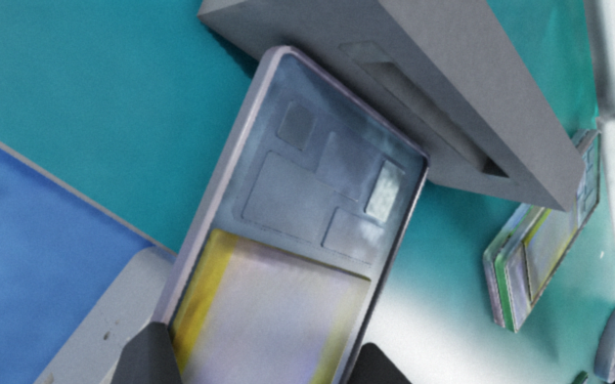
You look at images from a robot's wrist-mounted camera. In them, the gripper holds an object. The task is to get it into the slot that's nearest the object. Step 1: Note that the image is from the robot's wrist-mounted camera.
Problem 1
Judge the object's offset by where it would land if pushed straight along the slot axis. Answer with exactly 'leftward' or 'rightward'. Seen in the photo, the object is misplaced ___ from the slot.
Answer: leftward
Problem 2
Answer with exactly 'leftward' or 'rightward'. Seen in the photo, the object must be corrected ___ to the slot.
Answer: rightward
